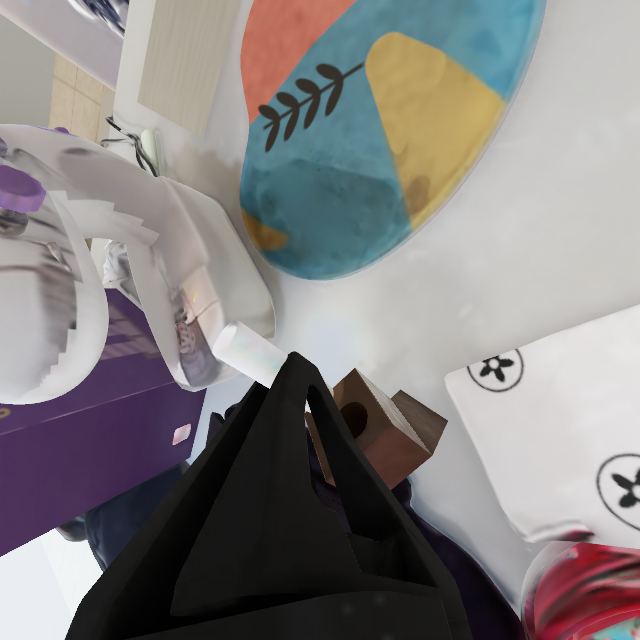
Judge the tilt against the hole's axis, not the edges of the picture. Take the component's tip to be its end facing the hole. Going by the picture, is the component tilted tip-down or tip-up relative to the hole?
tip-up
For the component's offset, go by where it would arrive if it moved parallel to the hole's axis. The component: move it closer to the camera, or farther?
Farther
